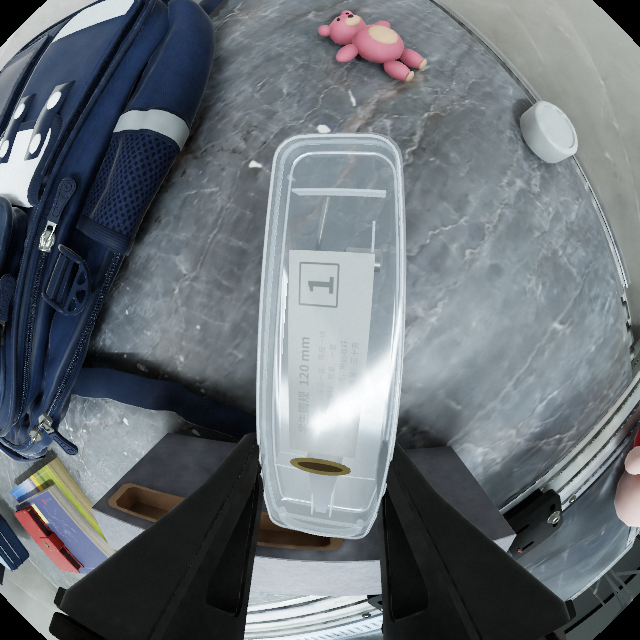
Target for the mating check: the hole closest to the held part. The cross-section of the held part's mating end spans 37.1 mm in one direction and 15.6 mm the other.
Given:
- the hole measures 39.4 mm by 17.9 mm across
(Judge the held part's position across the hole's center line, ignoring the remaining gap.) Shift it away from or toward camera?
Away

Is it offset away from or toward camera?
Toward

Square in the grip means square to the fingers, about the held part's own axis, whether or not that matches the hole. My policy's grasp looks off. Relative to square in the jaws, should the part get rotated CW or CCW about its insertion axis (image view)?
CCW

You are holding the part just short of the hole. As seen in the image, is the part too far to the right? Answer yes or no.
Yes

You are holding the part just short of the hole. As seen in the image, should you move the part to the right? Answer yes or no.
No

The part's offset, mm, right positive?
14.2 mm

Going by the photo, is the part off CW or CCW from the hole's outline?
It's off 10° CW.

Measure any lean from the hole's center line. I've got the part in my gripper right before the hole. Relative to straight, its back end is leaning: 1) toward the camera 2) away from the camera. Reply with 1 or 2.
1

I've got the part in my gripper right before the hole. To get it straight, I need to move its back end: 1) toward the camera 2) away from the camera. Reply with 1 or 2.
2

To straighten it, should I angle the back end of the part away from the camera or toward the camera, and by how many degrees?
Away from the camera, 9 degrees
